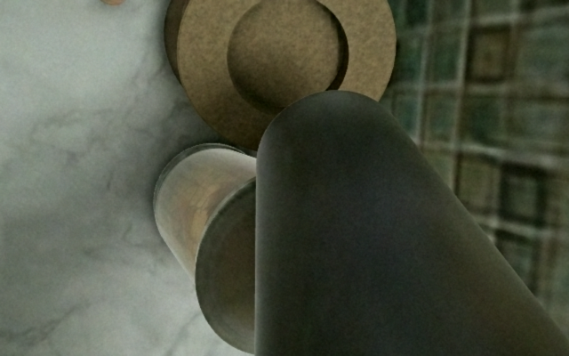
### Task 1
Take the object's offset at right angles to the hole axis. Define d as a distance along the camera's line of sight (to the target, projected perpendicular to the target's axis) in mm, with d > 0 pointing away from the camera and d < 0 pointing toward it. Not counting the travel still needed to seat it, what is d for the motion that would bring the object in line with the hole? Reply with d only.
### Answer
-15.0
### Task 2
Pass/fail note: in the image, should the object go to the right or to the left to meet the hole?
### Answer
To the left
